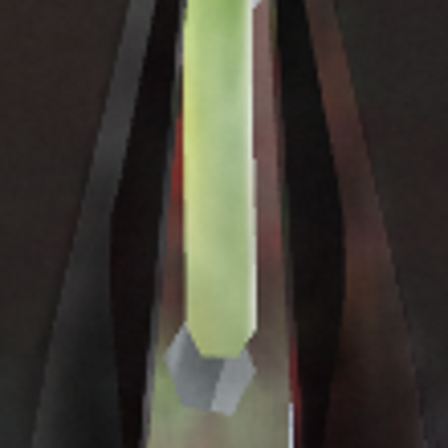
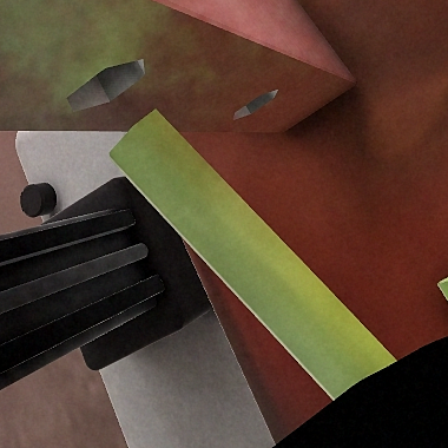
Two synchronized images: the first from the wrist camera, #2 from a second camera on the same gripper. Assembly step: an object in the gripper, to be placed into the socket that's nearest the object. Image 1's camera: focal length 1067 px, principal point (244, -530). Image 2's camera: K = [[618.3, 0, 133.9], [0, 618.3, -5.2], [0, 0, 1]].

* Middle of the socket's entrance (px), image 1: (209, 363)
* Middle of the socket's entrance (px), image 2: (107, 86)
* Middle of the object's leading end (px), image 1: (221, 327)
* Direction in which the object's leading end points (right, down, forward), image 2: [-0.67, -0.68, 0.29]
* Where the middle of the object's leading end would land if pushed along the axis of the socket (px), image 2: (107, 87)
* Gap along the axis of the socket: 6.1 mm
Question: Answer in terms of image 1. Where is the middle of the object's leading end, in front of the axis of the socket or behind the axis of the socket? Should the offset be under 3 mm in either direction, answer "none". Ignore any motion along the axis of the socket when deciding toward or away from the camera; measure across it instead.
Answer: none
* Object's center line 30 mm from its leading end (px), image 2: (340, 365)
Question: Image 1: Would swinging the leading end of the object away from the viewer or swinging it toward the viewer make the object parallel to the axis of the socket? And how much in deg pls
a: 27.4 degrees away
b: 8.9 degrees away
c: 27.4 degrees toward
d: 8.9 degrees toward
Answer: b
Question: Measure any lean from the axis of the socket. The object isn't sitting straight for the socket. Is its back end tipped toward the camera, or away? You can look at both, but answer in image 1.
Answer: Away
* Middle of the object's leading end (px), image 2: (131, 133)
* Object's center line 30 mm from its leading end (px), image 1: (225, 93)
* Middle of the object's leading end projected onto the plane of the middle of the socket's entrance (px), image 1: (211, 361)
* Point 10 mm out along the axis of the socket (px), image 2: (148, 164)
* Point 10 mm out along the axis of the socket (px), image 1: (225, 308)
